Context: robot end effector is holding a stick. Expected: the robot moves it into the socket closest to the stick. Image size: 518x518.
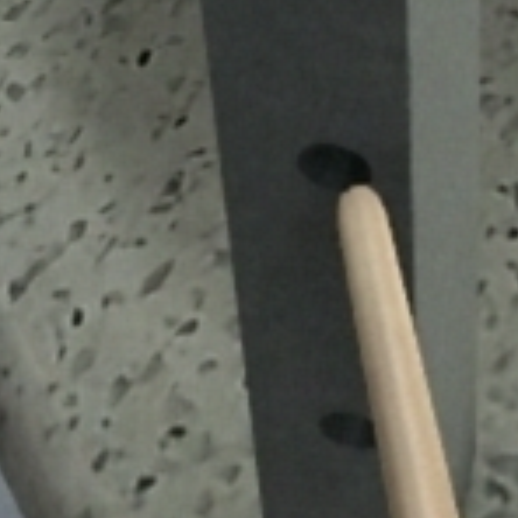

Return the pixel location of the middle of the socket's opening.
[334, 168]
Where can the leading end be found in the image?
[355, 190]
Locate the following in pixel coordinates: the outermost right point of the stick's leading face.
[377, 188]
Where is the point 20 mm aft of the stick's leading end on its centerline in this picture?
[407, 435]
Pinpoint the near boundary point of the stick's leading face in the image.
[359, 179]
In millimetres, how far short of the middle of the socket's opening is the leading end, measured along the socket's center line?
4.7 mm
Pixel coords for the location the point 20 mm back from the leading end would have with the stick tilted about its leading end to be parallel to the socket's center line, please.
[292, 426]
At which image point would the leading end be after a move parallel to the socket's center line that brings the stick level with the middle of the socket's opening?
[369, 141]
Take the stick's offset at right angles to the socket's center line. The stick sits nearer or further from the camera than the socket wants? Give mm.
Nearer, 4.7 mm.
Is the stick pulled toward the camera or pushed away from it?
pulled
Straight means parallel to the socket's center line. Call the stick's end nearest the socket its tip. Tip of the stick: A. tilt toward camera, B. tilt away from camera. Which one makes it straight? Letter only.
B
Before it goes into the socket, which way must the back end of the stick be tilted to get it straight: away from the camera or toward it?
The back end must be tilted 2.0° toward the camera.
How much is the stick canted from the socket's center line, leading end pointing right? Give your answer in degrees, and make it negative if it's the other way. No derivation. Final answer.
-23.6
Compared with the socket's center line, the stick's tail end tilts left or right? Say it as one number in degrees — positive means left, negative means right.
-23.6
